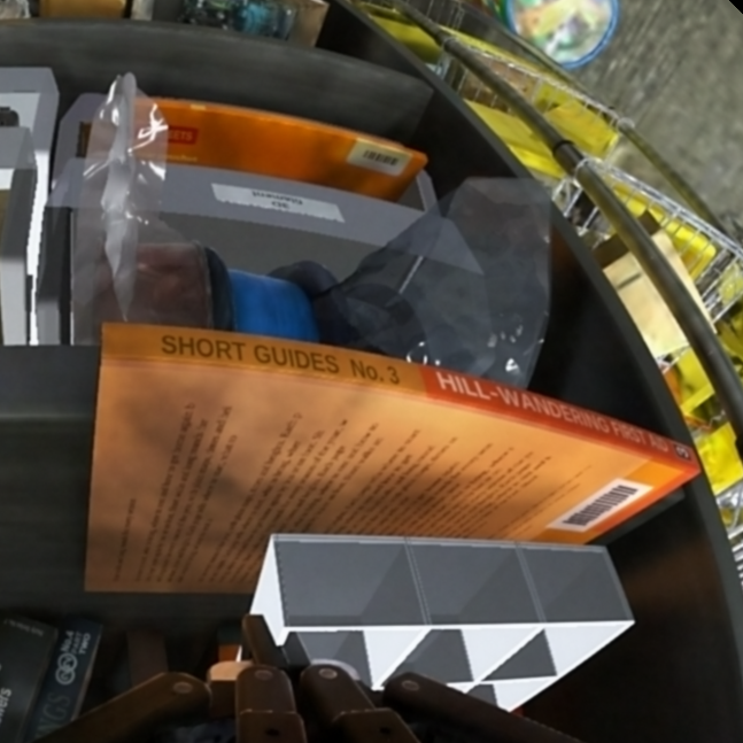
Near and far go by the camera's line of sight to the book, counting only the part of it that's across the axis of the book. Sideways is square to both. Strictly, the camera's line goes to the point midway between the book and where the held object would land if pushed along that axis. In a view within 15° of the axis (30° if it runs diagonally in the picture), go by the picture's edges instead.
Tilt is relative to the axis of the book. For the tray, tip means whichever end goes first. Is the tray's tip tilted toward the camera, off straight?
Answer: No.
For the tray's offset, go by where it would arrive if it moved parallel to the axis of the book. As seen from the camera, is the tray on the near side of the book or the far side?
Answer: far
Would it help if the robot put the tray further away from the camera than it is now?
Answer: No
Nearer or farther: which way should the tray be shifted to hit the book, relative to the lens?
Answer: Nearer
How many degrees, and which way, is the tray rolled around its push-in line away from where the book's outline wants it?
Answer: 9° counterclockwise.
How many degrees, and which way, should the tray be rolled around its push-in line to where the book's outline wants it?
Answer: 9° clockwise.
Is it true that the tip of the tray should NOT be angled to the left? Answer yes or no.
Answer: yes
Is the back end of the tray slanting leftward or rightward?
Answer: It slants rightward.
